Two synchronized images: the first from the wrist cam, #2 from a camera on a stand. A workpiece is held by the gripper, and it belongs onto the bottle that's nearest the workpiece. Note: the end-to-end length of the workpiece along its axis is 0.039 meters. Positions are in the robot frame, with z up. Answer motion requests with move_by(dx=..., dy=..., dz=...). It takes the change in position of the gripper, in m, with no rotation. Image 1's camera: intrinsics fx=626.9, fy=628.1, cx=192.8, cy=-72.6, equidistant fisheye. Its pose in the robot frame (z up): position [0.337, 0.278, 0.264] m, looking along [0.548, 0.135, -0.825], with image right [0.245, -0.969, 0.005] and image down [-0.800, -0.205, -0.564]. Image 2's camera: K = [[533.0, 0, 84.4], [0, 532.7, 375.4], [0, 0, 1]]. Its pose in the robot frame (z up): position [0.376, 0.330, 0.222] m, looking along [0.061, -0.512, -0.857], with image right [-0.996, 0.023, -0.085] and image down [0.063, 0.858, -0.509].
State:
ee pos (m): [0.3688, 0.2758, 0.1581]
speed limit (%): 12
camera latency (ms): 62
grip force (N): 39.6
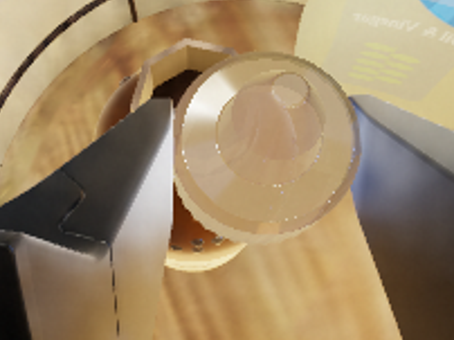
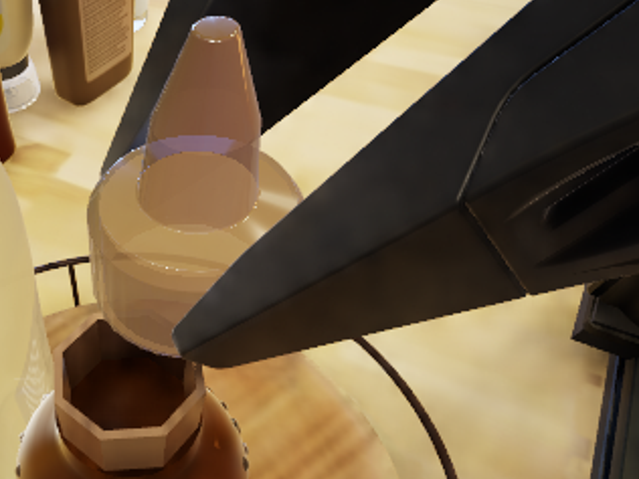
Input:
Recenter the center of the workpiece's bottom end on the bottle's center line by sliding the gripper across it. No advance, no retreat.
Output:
move_by(dx=0.0105, dy=0.0138, dz=0.0000)
